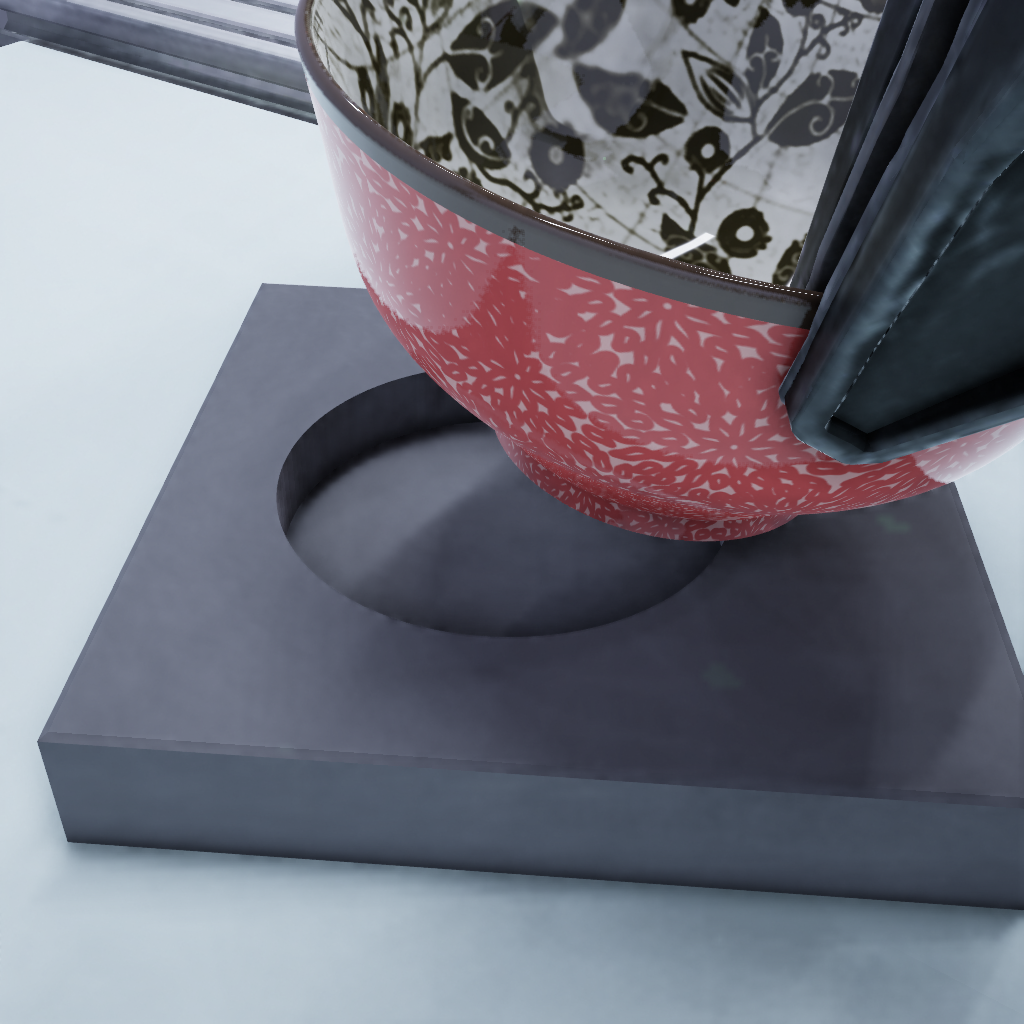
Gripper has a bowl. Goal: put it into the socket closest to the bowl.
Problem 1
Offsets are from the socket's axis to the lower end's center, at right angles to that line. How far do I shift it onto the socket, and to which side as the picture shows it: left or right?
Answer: 24 mm to the left
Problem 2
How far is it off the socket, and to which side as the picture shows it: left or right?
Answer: 24 mm to the right
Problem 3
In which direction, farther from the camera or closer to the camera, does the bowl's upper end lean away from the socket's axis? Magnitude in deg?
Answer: 2° closer
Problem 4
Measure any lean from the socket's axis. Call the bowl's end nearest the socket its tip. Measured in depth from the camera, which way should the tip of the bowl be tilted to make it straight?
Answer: Toward the camera
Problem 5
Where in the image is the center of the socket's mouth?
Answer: (505, 481)
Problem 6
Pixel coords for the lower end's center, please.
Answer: (656, 432)
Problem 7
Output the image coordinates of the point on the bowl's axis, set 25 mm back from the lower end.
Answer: (694, 294)
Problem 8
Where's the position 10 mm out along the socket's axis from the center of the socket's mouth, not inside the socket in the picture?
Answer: (506, 430)
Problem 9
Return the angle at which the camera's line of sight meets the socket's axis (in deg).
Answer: 54
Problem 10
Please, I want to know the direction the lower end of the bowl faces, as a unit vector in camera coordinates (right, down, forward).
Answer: [-0.15, 0.76, 0.63]
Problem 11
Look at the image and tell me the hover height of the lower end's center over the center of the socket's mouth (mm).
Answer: 11
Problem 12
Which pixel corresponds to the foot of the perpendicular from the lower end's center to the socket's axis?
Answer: (506, 427)
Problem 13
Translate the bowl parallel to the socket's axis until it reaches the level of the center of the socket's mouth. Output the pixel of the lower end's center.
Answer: (650, 486)
